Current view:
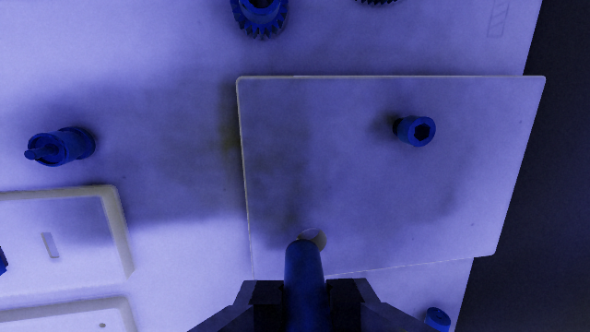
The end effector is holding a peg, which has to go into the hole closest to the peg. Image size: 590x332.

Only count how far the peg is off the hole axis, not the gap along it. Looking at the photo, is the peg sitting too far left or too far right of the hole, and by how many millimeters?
Too far left, 5.9 mm
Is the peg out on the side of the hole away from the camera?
No
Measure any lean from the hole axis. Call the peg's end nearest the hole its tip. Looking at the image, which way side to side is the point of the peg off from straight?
Right
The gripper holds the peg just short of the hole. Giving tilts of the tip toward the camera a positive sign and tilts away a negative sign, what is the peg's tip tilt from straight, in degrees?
-2.7°
